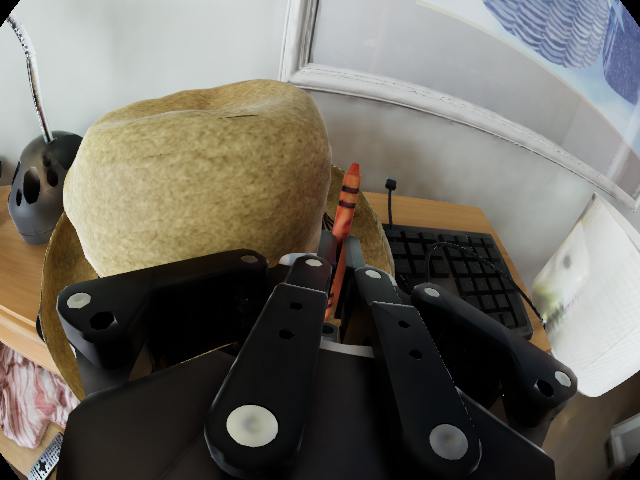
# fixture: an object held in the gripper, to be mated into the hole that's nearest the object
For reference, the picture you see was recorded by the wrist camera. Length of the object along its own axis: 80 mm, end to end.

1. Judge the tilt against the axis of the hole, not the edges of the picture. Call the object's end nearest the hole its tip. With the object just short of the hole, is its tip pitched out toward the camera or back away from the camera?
Back away from the camera
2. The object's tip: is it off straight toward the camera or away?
Away, by 8°.
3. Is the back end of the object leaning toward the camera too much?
Yes
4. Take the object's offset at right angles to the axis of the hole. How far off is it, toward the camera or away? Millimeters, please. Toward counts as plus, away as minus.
+3.6 mm
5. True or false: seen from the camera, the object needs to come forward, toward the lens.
False
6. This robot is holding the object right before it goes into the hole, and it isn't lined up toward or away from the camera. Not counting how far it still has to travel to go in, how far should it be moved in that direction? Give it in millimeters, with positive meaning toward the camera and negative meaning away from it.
-3.6 mm
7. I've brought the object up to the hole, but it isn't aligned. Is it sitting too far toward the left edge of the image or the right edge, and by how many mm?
The left edge, 3.9 mm
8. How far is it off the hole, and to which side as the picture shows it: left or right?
3.9 mm to the left
